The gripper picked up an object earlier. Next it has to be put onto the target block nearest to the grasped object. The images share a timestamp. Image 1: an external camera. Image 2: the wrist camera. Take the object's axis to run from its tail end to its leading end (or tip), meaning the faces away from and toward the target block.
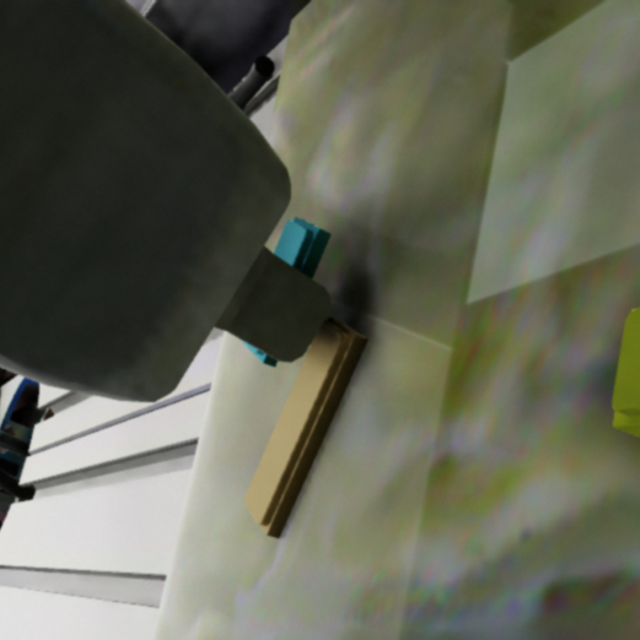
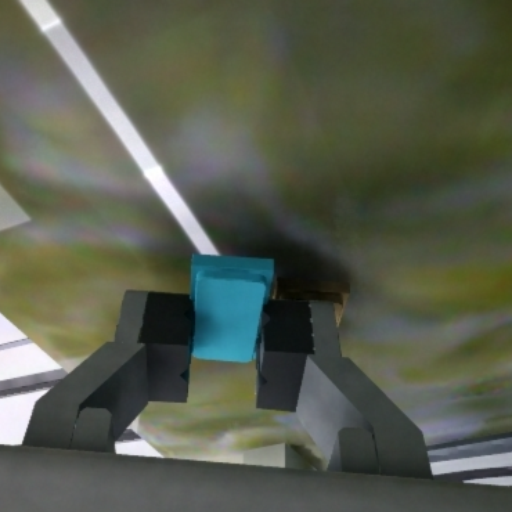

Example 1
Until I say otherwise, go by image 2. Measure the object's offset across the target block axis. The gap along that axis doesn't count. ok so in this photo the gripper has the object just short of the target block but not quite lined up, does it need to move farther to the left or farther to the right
farther to the right

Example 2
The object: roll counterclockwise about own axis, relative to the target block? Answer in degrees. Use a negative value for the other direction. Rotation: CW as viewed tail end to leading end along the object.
0

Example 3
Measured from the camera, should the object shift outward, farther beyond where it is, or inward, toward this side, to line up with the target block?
Outward

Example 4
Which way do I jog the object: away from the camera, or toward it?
away

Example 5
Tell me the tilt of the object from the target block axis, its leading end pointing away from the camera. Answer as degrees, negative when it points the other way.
-1
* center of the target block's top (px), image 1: [290, 422]
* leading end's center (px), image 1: [291, 293]
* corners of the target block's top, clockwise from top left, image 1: [321, 318], [344, 334], [259, 527], [241, 501]
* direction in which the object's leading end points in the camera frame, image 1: [0.85, 0.25, 0.47]
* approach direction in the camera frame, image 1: [0.85, 0.26, 0.46]
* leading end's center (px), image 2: [227, 304]
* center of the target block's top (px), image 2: [296, 356]
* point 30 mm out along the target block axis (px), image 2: [299, 473]
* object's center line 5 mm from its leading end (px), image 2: [226, 323]
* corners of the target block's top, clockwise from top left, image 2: [280, 297], [345, 302], [309, 403], [258, 399]
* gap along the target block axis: 4 mm
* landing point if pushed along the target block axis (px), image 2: [228, 289]
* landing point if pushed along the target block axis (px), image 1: [307, 299]

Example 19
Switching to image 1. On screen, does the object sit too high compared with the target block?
Yes

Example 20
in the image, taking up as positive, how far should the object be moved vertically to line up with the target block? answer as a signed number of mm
-27 mm
